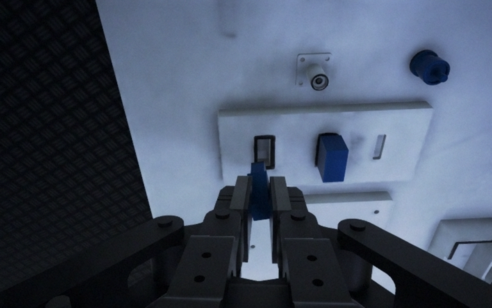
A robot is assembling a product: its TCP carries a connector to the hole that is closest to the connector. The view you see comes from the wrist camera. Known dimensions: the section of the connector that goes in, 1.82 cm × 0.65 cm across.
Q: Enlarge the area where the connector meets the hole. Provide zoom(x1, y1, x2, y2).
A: zoom(170, 110, 300, 240)
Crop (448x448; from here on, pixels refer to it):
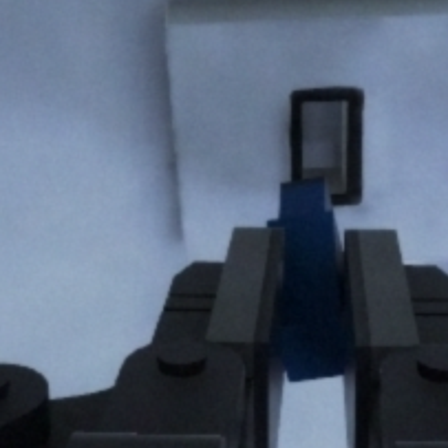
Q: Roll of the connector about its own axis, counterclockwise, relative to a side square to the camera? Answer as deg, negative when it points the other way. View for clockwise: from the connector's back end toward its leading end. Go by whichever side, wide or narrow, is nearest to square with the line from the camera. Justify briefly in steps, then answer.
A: Across its leading end, its midline runs from (293, 232) to (337, 225)
Square to the camera, that would run from (293, 228) to (337, 229)
So it's rolled about 12° counterclockwise
So: +12
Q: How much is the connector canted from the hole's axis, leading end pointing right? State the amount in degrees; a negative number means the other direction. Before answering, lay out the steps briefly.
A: Leading end at (315, 229)
20 mm back along its center line: (314, 321)
If it were straight, that would be at (326, 323)
The difference has a component of 11.1 px left
At about 7.54 px/mm, that's 11.1 / 7.54 = 1.5 mm
Its back end leans asin(1.5 / 20) = 4° that way, so its leading end points right
So: +4
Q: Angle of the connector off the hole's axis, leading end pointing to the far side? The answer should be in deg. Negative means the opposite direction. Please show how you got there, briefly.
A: If it were straight, the connector would be seen about 39° from end-on
It's seen about 38° from end-on
Its back end leans 39 - 38 = 1° to the near side, so its leading end points to the far side
So: +1
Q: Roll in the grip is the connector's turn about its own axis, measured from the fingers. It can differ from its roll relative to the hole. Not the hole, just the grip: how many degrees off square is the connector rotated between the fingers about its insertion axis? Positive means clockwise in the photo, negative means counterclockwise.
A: -12°
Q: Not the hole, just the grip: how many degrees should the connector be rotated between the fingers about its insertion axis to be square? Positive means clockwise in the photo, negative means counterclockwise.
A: 12°
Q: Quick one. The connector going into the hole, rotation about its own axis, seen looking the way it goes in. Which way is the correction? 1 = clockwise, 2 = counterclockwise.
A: 1
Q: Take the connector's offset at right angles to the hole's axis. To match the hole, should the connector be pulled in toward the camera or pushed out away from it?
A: Pushed out
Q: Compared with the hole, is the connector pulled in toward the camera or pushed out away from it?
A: Pulled in
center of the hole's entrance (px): (324, 150)
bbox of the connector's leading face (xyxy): [280, 175, 348, 279]
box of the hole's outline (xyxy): [301, 100, 348, 198]
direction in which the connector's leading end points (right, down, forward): [0.04, -0.56, 0.83]
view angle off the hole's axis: 35°
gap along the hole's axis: 24.1 mm
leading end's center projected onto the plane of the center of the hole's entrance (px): (304, 136)
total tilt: 5°
